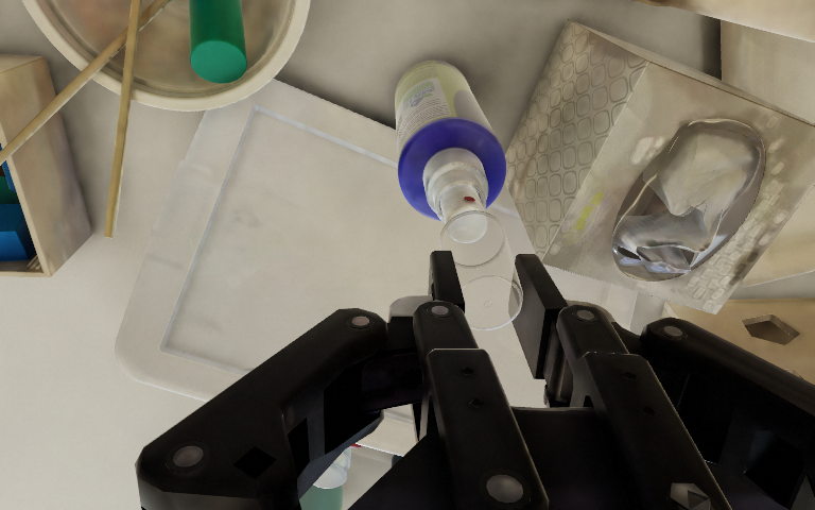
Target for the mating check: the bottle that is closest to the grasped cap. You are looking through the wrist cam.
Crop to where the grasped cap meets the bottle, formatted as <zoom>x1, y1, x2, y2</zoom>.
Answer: <zoom>370, 150, 540, 320</zoom>
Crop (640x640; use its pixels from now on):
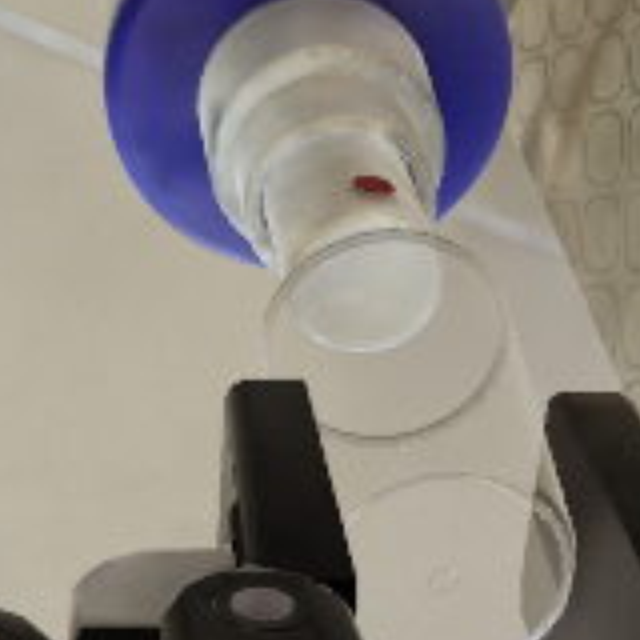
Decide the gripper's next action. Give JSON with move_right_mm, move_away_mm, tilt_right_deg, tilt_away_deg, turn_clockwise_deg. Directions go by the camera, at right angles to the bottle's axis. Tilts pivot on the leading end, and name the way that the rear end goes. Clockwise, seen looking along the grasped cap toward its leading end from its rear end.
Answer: {"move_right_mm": -0.4, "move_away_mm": 3.8, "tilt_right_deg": 1, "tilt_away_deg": -2, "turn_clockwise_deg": 0}
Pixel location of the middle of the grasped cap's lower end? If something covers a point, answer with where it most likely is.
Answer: x=384, y=339
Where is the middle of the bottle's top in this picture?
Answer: x=366, y=286
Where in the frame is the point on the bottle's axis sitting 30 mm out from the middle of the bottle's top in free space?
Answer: x=409, y=441
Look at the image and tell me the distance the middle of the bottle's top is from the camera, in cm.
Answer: 20.8 cm
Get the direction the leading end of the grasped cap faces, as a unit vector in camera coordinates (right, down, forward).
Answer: [-0.02, -0.53, 0.85]
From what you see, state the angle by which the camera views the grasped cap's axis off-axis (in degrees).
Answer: 32°
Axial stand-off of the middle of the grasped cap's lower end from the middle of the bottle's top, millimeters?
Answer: 18 mm
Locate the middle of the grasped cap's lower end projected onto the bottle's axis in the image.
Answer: x=390, y=374
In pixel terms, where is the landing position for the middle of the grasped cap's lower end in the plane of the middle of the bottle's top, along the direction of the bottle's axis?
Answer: x=360, y=253
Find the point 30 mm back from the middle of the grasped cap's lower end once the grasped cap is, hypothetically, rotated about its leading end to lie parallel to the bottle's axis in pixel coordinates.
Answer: x=435, y=519
